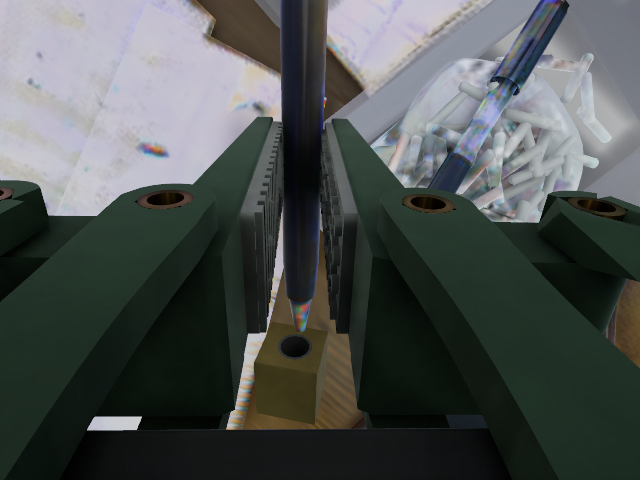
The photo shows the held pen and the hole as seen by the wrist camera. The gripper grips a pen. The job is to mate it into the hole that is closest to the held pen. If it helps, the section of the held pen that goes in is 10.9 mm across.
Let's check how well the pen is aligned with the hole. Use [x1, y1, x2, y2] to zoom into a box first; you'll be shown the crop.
[220, 260, 370, 410]
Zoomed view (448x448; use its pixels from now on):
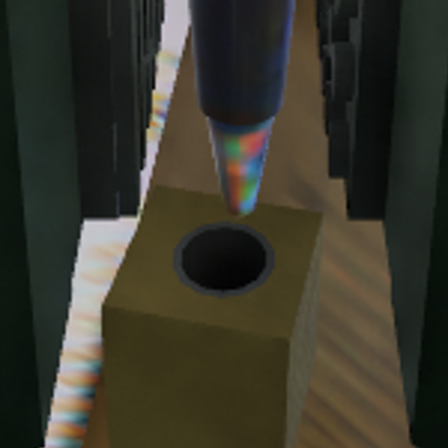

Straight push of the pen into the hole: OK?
Not yet. Shift the pen 2 mm left and 4 mm away from the camera. Then slide it straight in.
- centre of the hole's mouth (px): (223, 258)
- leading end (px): (239, 215)
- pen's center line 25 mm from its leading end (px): (240, 53)
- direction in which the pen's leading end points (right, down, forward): [-0.03, 0.87, 0.50]
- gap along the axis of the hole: 11 mm
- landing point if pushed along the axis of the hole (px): (238, 279)
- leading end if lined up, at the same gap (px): (224, 195)
